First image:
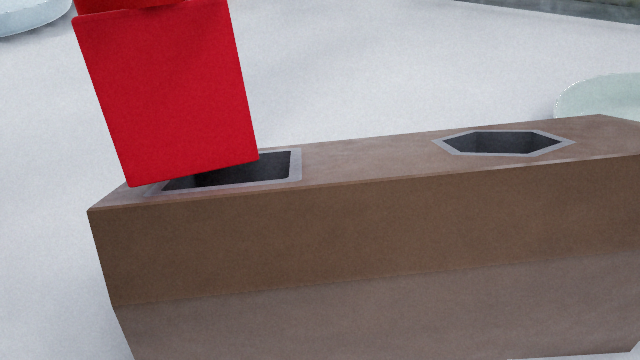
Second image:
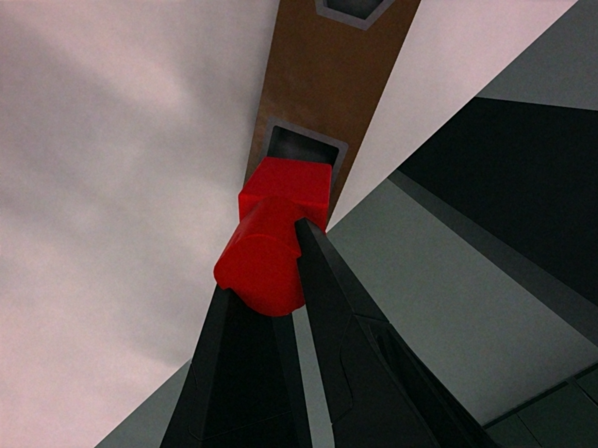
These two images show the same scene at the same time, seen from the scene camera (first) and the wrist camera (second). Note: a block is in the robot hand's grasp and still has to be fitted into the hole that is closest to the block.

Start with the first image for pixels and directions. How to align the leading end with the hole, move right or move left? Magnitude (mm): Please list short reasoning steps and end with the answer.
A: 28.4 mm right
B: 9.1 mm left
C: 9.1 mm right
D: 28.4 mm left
Leading end at (196, 154), hole at (233, 168)
Gap along the axis ≈ 5.5 mm
Pushed straight in, it lands at (199, 174)
Its miss has a component of 34.3 px left
Scale that way ≈ 3.75 px/mm
Offset = 34.3 / 3.75 = 9.1 mm
So: C
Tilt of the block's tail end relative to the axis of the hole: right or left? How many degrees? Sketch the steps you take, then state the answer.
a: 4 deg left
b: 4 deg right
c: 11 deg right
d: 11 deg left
Leading end at (196, 154)
30 mm back along its center line: (164, 37)
If it were straight, that would be at (174, 36)
The difference has a component of 9.3 px left
At about 4.31 px/mm, that's 9.3 / 4.31 = 2.2 mm
Its tail end leans asin(2.2 / 30) = 4° that way, so its leading end points right
So: a
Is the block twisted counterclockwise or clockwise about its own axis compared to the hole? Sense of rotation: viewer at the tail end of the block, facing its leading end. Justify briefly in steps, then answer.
Across its leading end, its midline runs from (136, 167) to (253, 142)
Matched to the hole, that would run from (139, 163) to (253, 146)
So it's rolled about 12° counterclockwise
So: Counterclockwise
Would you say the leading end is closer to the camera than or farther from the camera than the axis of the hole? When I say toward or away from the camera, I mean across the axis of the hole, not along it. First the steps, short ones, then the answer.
The first image: leading end at (196, 154), hole at (233, 168)
The second image: leading end at (295, 191), hole at (297, 168)
Let g be the gap along the axis, d the offset away from the first image's camera, and s the offset to the right in the first image
s ≈ -9.2 mm
In the first image it looks 5.0 mm out along the axis: 0.97 g + 0.24 d + 0.01 s = 5.0
In the second image it looks 5.8 mm across the axis (right is positive): -0.84 d - 0.55 s = 5.8
Solving: g = 5.5 mm, d = -0.9 mm
So: Closer
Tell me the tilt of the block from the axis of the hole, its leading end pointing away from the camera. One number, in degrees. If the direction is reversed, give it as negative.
6
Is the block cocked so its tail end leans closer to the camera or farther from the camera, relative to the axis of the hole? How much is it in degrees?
Closer, 6 deg
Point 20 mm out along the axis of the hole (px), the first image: (222, 95)
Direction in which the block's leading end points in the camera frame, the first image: [0.13, 0.91, 0.40]
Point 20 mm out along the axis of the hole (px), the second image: (285, 183)
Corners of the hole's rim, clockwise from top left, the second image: (273, 124), (340, 148), (317, 208), (259, 186)
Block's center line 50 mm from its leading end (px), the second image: (272, 260)
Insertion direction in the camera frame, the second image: [0.23, -0.47, 0.85]
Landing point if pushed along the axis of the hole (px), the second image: (297, 187)
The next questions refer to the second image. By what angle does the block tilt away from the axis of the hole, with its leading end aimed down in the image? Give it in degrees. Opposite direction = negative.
-5
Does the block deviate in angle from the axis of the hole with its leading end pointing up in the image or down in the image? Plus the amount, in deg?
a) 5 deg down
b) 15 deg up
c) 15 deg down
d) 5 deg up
d
